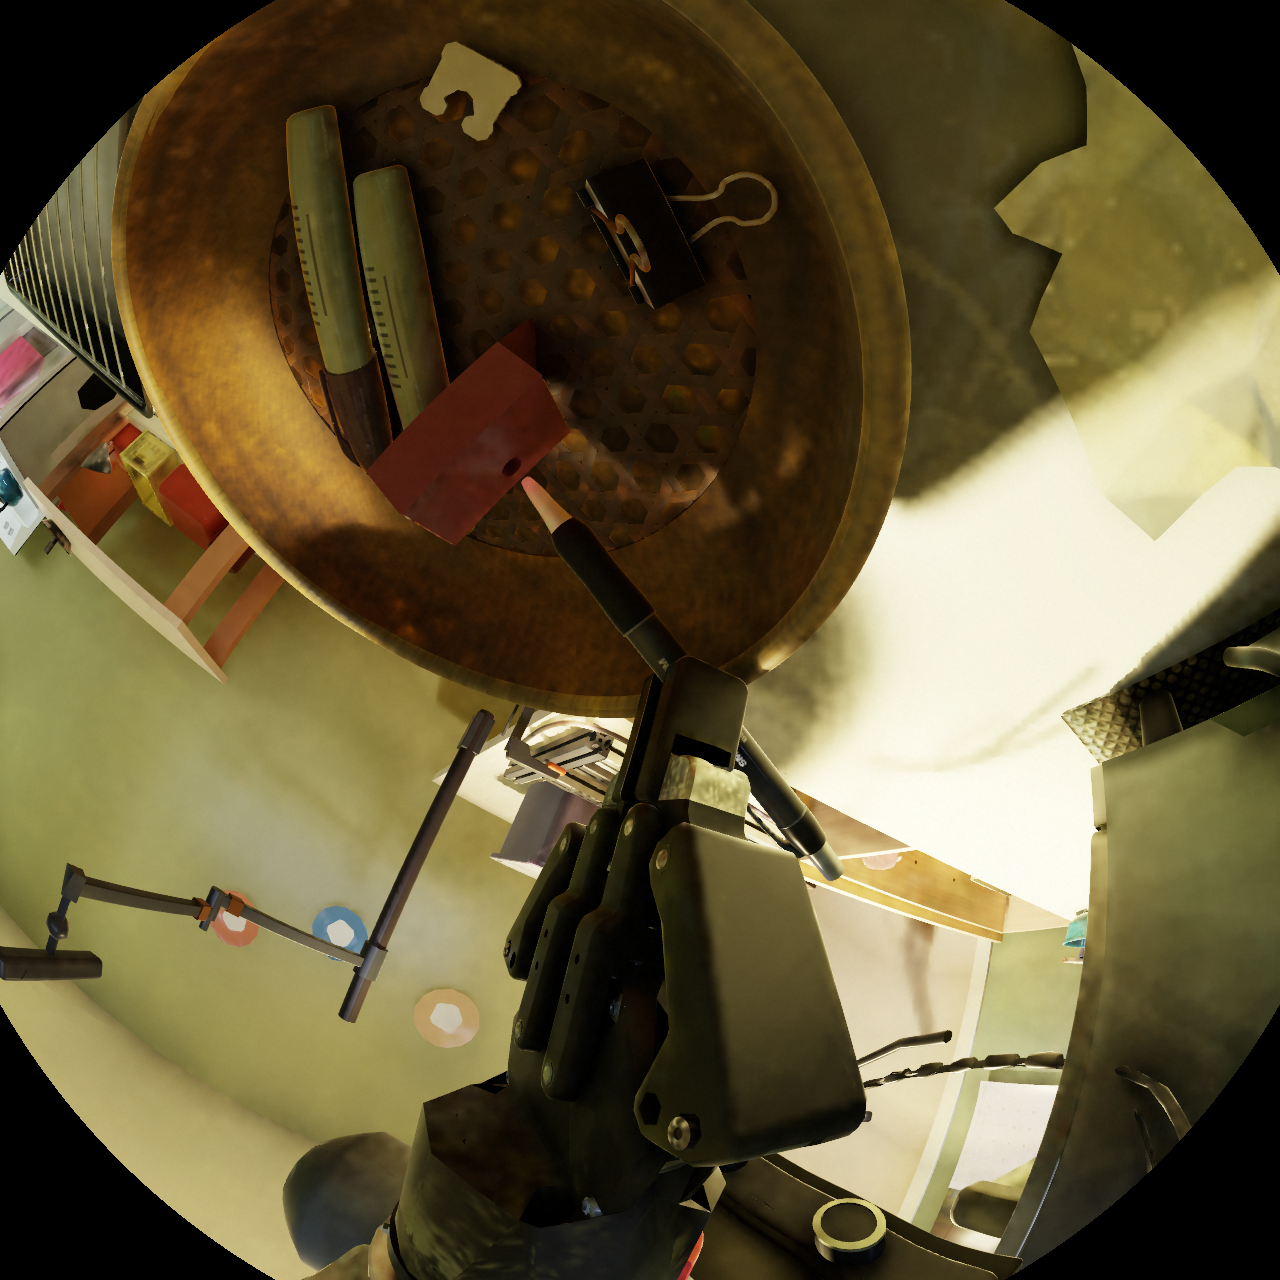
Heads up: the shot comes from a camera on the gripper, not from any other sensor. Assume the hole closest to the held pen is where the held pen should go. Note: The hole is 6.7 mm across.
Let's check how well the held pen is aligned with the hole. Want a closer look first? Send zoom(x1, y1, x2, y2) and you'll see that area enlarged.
zoom(470, 410, 600, 540)
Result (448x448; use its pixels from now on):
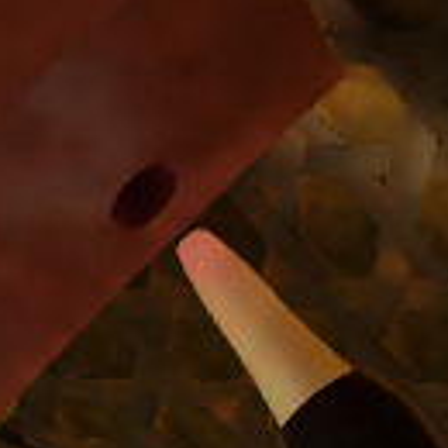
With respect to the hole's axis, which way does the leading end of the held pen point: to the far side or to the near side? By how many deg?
10° to the near side
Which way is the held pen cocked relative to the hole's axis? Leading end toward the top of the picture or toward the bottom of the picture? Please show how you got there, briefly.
Leading end at (190, 239)
10 mm back along its center line: (264, 333)
If it were straight, that would be at (270, 316)
The difference has a component of 15.8 px toward the bottom of the picture
At about 13.0 px/mm, that's 15.8 / 13.0 = 1.2 mm
Its rear end leans asin(1.2 / 10) = 7° that way, so its leading end points toward the top of the picture
=> up
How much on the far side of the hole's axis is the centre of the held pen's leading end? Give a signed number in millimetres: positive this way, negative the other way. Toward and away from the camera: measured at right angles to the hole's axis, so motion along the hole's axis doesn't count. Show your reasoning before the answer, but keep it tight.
Leading end at (190, 239), hole at (144, 197)
Gap along the axis ≈ 4.6 mm
Pushed straight in, it lands at (155, 206)
Its miss has a component of 14.1 px to the far side
Scale that way ≈ 6.61 px/mm
Offset = 14.1 / 6.61 = 2.1 mm
=> 2.1
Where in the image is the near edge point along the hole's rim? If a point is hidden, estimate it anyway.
(127, 181)
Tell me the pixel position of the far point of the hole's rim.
(160, 212)
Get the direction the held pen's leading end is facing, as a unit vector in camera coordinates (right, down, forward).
[-0.62, -0.78, -0.04]
